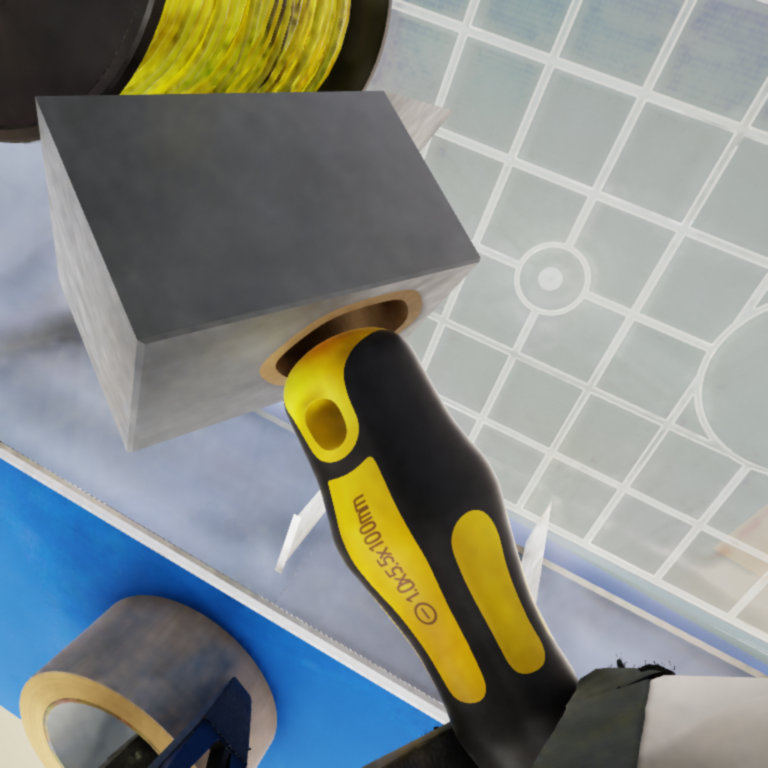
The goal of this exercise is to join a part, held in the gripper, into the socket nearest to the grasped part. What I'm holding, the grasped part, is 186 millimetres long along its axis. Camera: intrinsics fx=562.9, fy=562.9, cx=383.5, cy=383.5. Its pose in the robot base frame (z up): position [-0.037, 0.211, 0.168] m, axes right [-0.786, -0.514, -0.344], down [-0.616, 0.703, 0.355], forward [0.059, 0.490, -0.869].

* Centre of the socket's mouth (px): [344, 341]
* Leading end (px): [331, 343]
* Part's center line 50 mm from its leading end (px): [472, 620]
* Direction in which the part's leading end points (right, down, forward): [-0.45, -0.87, 0.19]
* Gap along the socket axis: 0.8 mm
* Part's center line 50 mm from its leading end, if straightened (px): [470, 622]
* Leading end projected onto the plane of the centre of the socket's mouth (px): [329, 339]
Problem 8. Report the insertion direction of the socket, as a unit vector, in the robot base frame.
[0.90, -0.29, -0.33]
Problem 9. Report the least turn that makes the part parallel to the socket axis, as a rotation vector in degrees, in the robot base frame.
[0, 0, 0]
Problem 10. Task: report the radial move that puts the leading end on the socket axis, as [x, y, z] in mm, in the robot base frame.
[-1.4, 1.1, -4.8]
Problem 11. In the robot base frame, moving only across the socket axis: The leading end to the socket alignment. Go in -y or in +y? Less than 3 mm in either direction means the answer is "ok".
ok
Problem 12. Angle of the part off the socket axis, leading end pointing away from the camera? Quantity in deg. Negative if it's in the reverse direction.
-0.3
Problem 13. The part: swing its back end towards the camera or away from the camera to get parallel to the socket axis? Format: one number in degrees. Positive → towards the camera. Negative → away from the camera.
0.3
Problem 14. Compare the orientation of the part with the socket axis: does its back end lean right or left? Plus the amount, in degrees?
Right, 0.4 degrees
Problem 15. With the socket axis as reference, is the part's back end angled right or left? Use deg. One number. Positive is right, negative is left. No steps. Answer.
0.4
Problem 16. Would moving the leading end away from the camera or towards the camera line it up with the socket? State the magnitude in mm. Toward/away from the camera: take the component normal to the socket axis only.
Away, 4.7 mm
